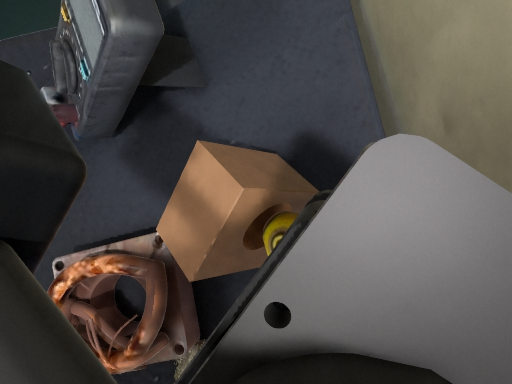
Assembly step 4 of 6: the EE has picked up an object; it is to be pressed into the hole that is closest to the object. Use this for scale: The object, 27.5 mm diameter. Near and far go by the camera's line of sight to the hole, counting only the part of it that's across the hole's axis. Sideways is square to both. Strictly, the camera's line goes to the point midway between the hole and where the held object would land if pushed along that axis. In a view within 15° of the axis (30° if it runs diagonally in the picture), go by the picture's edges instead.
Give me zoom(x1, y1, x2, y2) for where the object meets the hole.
zoom(190, 160, 320, 290)
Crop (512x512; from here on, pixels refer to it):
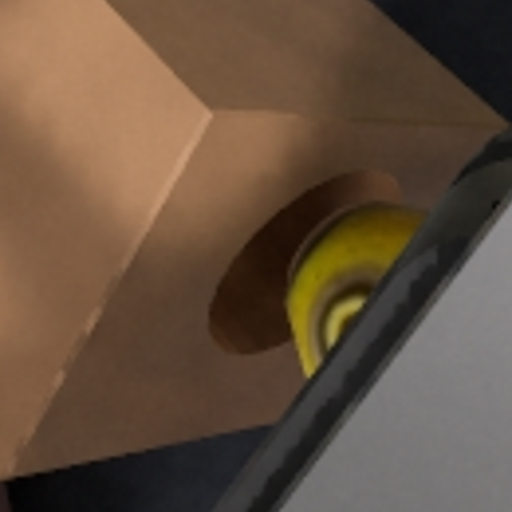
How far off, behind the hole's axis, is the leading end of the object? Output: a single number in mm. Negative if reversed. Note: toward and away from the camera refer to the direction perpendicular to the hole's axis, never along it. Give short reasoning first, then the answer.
Leading end at (324, 243), hole at (308, 265)
Gap along the axis ≈ 3.0 mm
Pushed straight in, it lands at (309, 227)
Its miss has a component of 26.5 px toward the viewer
Scale that way ≈ 3.71 px/mm
Offset = 26.5 / 3.71 = 7.1 mm
Answer: -7.1
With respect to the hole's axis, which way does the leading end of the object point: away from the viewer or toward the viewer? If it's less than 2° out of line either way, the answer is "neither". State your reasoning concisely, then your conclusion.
If it were straight, the object would be seen about 63° from end-on
It's seen about 70° from end-on
Its tail end leans 70 - 63 = 7° away from the viewer, so its leading end points toward the viewer
Answer: toward
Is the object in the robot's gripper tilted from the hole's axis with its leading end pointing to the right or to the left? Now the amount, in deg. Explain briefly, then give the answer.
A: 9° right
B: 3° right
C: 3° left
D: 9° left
Leading end at (324, 243)
10 mm back along its center line: (382, 297)
If it were straight, that would be at (376, 298)
The difference has a component of 5.4 px to the right
At about 8.44 px/mm, that's 5.4 / 8.44 = 0.6 mm
Its tail end leans asin(0.6 / 10) = 3° that way, so its leading end points to the left
Answer: C
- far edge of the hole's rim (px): (344, 302)
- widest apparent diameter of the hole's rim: 245 px
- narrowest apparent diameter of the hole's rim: 111 px
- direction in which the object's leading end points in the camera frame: [-0.67, -0.60, 0.43]
